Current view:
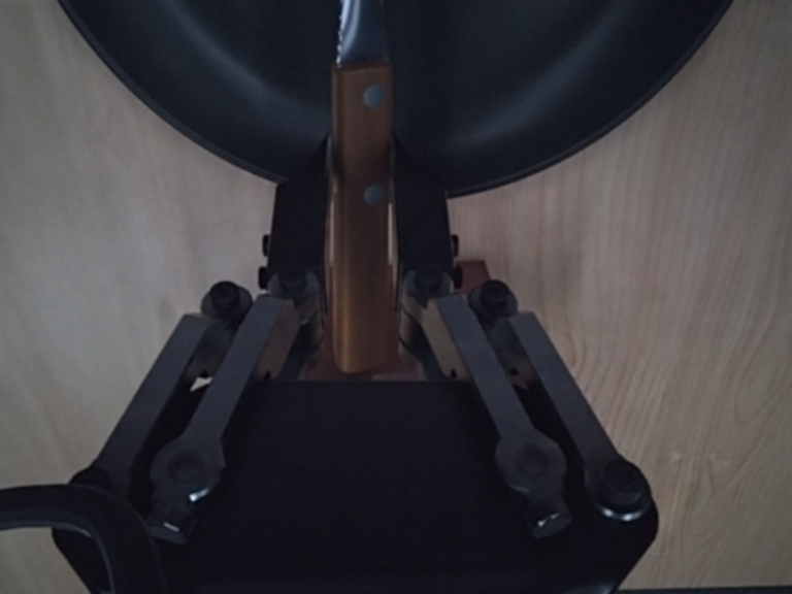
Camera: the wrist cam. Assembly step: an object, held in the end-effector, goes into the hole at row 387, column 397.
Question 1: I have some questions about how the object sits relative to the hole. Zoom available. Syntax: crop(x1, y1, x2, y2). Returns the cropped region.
crop(230, 170, 500, 440)
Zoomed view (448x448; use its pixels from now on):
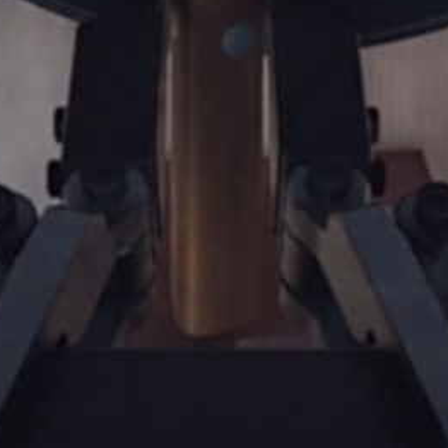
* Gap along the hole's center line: 11.9 mm
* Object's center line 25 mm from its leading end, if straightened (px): x=215, y=213
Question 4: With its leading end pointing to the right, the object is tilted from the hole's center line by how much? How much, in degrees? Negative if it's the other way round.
0
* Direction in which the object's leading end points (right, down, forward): [-0.03, 0.79, 0.61]
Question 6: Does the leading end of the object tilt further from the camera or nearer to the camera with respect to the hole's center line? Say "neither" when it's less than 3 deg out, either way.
neither
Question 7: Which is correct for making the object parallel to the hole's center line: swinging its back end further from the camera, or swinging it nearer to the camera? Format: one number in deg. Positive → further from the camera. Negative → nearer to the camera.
0
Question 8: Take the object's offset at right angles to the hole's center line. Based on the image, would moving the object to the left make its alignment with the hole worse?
Yes
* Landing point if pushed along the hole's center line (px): x=216, y=359
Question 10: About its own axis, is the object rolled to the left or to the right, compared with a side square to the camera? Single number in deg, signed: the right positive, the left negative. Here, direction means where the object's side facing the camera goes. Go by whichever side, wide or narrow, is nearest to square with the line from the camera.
22
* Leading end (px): x=216, y=315
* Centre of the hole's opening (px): x=277, y=360
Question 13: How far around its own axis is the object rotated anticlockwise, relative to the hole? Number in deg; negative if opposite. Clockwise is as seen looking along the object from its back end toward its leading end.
18
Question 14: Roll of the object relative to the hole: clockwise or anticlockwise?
Anticlockwise
